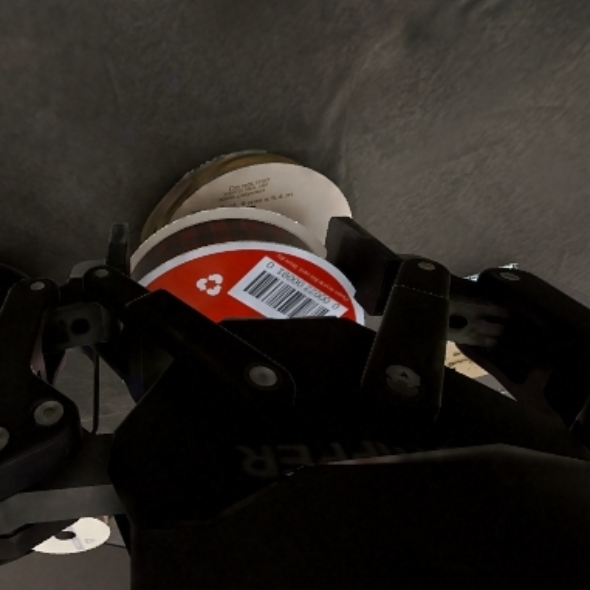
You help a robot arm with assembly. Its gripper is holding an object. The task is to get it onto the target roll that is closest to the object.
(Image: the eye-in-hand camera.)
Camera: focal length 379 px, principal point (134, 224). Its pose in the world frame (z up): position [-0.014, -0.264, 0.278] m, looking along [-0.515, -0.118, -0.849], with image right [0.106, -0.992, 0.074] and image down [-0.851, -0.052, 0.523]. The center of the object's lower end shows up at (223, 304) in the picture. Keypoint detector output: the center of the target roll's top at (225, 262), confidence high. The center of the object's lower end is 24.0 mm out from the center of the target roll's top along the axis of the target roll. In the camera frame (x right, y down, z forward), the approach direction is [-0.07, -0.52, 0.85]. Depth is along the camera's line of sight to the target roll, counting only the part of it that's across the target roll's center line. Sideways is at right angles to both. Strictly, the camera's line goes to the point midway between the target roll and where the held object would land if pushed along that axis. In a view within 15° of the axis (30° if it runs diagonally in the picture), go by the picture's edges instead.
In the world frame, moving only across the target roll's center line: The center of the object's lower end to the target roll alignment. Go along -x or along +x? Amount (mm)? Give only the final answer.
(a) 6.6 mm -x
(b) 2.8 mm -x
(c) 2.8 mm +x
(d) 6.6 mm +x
d
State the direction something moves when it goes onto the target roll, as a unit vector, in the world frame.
[0.00, 0.00, -1.00]
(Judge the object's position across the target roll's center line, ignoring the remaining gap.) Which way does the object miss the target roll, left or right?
left
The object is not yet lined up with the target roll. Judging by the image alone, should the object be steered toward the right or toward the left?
Toward the right
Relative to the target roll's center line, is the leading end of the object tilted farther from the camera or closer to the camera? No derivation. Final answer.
farther
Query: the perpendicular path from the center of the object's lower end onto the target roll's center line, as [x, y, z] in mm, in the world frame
[6.6, -6.3, 0.0]
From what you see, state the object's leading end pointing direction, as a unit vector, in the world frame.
[-0.05, -0.10, -0.99]
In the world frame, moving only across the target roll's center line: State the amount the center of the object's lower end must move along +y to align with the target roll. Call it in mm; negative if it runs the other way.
-6.3
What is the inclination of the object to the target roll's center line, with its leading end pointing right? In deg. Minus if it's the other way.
4
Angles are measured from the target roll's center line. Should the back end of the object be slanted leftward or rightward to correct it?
It should be slanted rightward.
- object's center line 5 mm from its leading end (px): (225, 312)
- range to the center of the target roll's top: 19.8 cm
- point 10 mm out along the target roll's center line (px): (231, 274)
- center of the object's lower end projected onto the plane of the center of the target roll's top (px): (210, 271)
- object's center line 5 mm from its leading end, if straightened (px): (226, 312)
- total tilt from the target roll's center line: 6°
